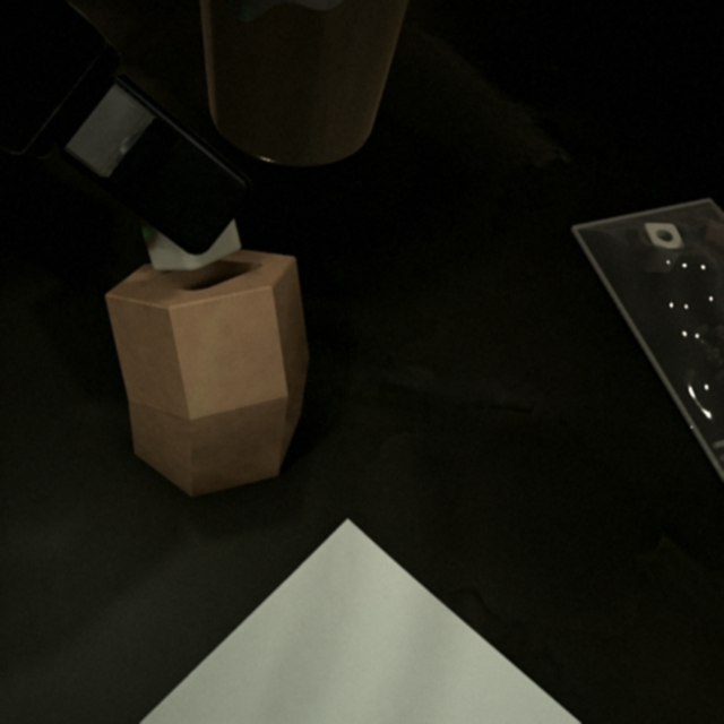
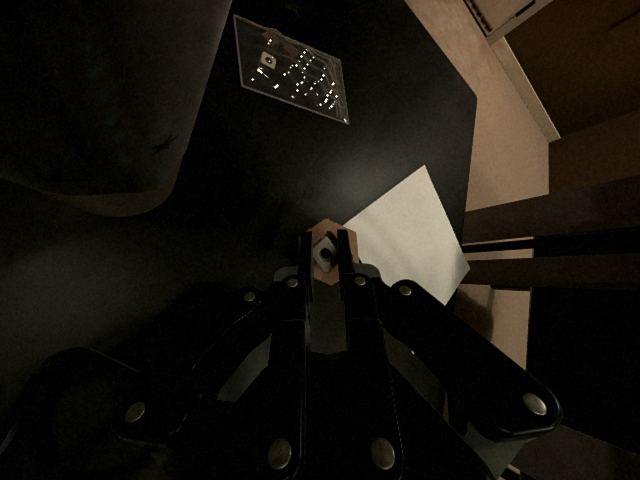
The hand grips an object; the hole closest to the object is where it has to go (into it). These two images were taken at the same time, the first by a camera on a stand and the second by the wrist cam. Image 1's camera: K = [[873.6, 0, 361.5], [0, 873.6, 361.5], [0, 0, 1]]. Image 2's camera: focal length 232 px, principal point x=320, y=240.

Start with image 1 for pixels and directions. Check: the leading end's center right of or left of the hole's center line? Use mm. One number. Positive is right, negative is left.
-0.6
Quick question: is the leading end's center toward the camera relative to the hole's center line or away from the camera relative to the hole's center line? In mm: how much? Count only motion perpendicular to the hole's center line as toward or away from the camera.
1.9 mm away
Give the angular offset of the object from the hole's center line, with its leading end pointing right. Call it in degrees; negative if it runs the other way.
5
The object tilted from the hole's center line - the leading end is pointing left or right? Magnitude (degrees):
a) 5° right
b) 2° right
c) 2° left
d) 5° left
a
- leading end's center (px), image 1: x=198, y=260
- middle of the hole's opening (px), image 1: x=203, y=274
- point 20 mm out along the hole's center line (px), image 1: x=188, y=192
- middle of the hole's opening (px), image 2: x=328, y=251
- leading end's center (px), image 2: x=325, y=252
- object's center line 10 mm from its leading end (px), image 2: x=325, y=253
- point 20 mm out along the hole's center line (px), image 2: x=329, y=251
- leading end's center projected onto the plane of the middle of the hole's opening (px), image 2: x=325, y=252
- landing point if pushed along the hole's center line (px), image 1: x=200, y=272
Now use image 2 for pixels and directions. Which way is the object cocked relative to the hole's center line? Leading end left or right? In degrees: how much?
1° right
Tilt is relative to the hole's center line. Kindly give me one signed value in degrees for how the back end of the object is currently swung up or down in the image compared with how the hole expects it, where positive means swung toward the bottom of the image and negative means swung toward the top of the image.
+5°
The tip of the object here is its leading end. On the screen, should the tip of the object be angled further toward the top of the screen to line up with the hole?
No
